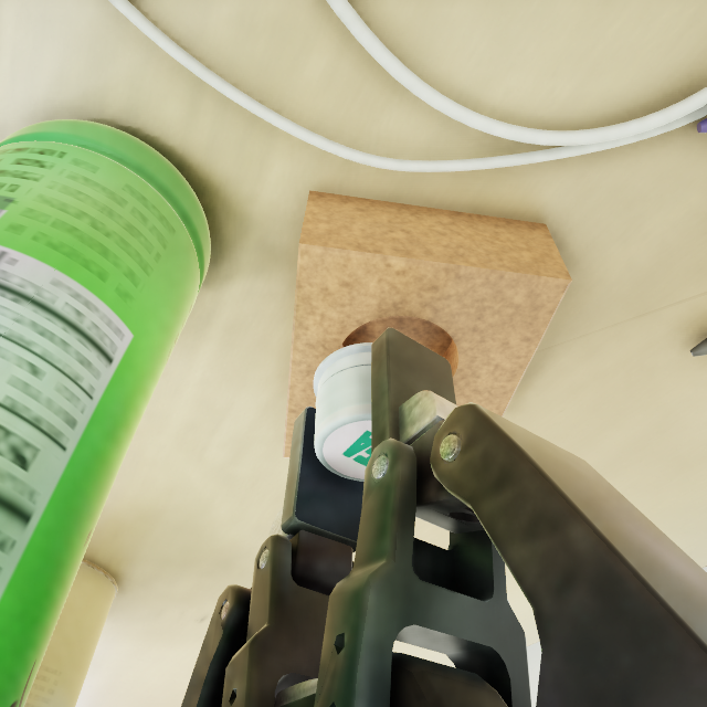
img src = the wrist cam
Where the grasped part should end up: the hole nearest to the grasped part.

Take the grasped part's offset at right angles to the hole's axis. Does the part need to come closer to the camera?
No.
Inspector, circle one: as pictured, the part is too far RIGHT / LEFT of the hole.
Left
